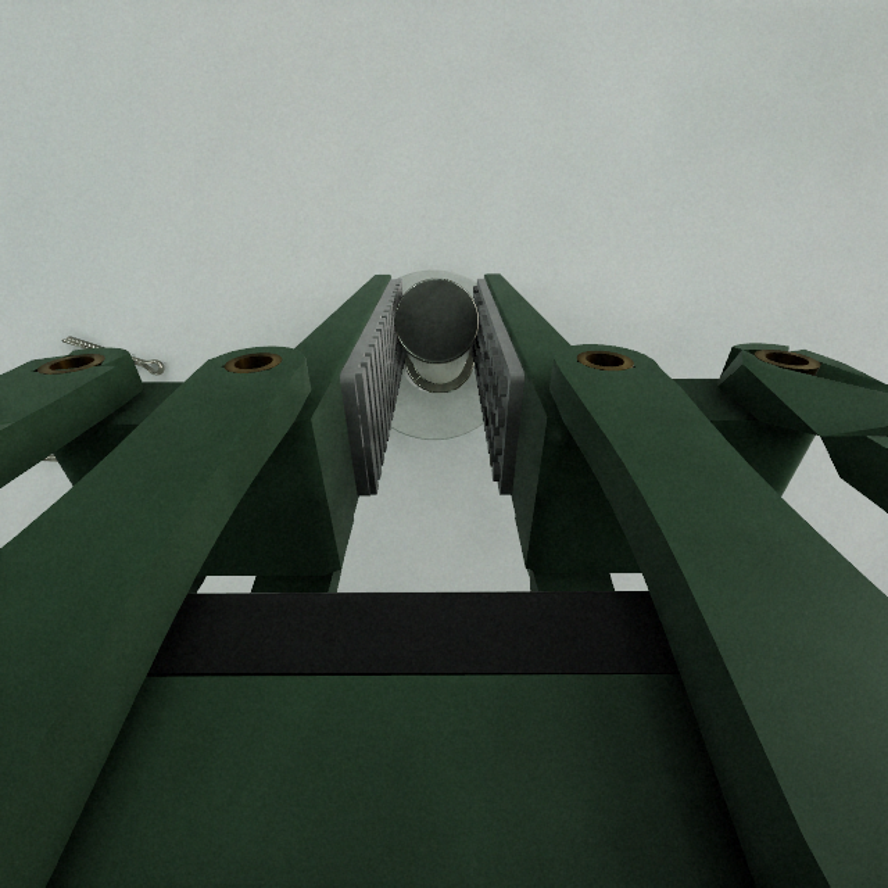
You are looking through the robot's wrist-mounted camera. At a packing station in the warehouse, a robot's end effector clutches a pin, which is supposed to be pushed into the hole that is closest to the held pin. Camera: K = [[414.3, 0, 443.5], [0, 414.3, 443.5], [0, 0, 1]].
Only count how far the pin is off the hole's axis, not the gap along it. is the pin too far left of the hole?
no

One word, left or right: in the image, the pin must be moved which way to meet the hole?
left

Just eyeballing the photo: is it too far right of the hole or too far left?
It's too far right.

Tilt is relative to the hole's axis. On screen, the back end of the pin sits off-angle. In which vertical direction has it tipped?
Up

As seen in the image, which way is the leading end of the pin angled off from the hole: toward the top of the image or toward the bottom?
bottom
